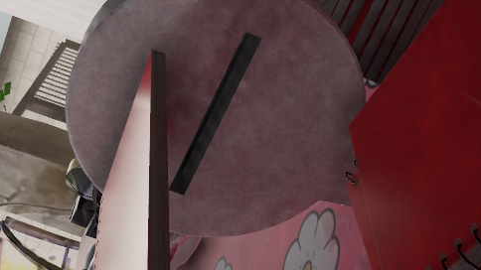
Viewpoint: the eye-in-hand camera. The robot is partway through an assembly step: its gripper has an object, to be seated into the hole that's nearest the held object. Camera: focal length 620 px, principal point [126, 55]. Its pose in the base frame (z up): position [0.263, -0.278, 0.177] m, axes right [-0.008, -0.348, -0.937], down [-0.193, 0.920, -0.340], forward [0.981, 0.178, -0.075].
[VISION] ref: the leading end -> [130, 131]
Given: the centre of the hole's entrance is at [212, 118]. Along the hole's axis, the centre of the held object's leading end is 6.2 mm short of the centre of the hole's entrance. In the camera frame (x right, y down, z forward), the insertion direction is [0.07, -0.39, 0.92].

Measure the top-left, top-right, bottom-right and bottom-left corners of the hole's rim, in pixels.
[245, 31], [262, 38], [183, 195], [168, 190]
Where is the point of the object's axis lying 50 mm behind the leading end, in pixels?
[125, 216]
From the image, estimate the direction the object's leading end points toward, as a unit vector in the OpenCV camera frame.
[0.04, -0.49, 0.87]
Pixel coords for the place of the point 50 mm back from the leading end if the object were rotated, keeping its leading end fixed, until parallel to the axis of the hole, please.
[121, 204]
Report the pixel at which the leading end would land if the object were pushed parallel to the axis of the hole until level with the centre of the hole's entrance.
[131, 123]
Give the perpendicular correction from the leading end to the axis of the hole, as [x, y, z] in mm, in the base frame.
[-3.4, -15.0, -30.8]
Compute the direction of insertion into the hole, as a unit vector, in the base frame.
[0.97, -0.22, 0.00]
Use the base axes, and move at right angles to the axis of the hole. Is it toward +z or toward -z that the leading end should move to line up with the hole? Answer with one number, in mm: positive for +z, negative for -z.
-30.8
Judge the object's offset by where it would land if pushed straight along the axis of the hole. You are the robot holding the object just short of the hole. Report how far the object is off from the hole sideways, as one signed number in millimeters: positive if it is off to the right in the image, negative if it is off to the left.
-34.3 mm
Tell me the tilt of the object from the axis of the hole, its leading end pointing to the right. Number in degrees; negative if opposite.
-1.3
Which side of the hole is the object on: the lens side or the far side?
the far side
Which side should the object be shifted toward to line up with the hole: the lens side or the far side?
the lens side
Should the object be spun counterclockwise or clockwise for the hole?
Clockwise
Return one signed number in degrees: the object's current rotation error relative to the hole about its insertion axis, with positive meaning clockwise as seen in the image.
-4.6
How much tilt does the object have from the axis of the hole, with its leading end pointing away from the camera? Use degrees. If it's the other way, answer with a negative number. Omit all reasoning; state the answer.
-6.2
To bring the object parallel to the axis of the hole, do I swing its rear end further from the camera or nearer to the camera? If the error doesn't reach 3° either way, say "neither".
nearer
